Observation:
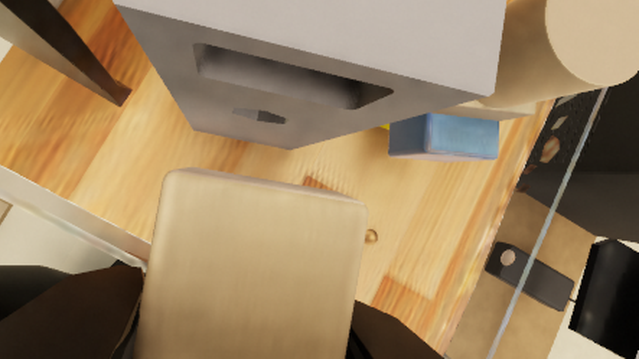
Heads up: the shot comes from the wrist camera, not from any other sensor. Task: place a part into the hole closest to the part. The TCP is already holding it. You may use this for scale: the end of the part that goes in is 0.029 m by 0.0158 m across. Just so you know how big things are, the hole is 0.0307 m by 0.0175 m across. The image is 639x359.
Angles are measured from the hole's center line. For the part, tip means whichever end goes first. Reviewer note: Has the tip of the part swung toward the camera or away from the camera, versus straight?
The tip has swung 4° toward the camera.
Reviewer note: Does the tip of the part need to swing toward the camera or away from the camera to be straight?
The tip needs to swing 4° away from the camera.
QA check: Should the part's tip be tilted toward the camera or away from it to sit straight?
The tip should be tilted 4° away from the camera.
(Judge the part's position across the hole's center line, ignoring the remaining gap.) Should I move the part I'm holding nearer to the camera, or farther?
I should move it farther.
